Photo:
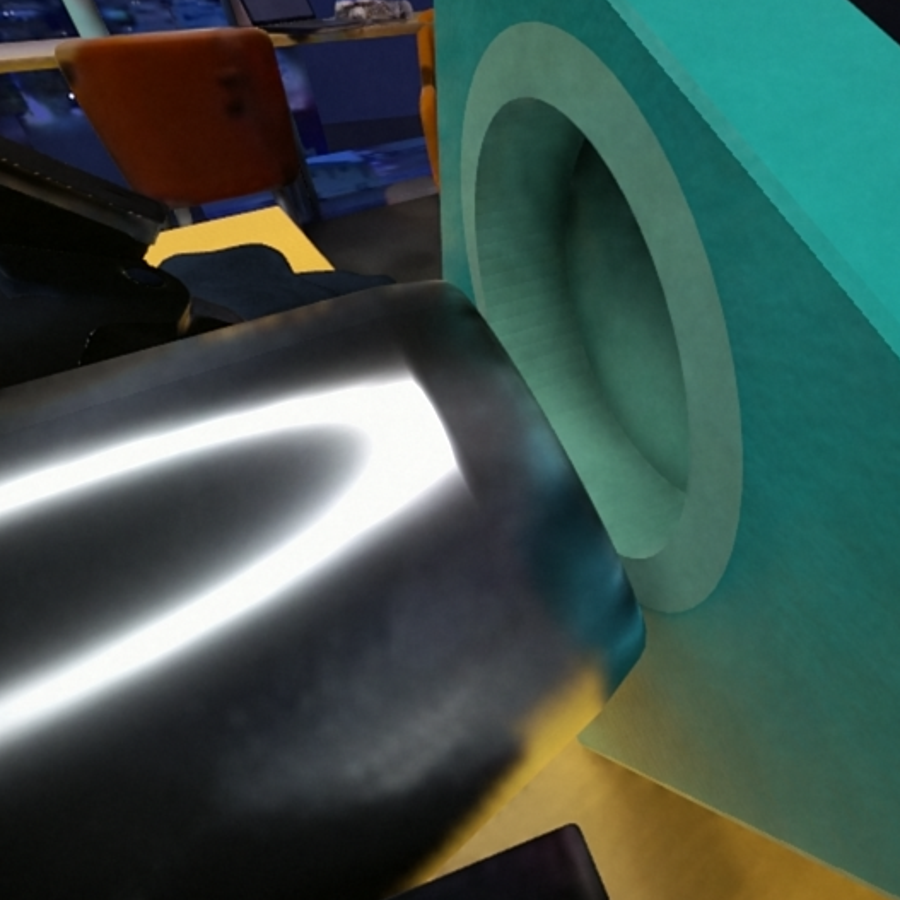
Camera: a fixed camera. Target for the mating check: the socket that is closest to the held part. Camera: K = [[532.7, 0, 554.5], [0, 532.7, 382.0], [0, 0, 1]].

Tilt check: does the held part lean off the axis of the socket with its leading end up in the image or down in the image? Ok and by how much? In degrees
Up, 10°
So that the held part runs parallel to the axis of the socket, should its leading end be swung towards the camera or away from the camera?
Away
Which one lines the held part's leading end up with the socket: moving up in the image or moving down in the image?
Up
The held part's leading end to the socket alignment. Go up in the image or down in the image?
Up
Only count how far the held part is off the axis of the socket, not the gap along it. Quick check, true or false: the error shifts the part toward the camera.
True
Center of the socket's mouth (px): (551, 344)
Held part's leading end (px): (540, 455)
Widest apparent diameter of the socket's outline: 477 px
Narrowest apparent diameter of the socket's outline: 176 px
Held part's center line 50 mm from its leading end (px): (200, 646)
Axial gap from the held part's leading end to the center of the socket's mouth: 7.4 mm
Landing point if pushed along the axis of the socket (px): (585, 439)
